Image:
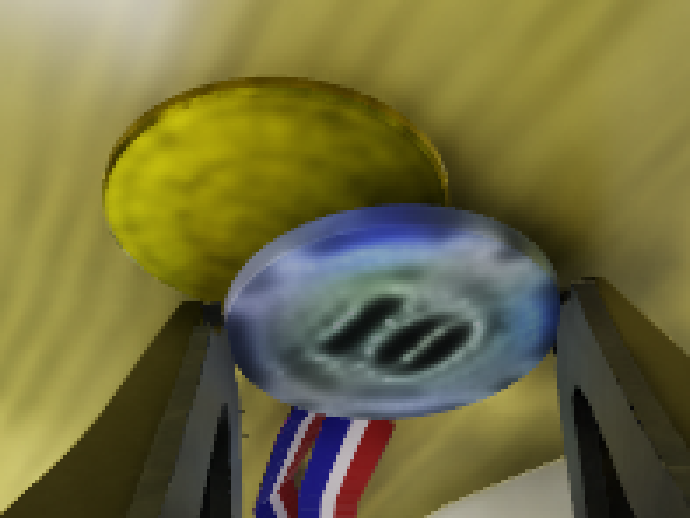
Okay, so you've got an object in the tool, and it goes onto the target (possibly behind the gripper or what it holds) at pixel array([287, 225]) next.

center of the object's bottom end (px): (393, 313)
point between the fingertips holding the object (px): (393, 324)
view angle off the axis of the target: 51°
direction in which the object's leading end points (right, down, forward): [-0.08, -0.85, 0.52]
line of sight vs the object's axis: 55°
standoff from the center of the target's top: 1.4 mm
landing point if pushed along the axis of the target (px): (392, 304)

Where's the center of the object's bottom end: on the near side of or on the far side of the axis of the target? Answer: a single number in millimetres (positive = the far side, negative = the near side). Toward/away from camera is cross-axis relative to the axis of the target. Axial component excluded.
15.5

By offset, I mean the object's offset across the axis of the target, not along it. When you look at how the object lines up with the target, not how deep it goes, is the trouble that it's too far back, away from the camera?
Yes
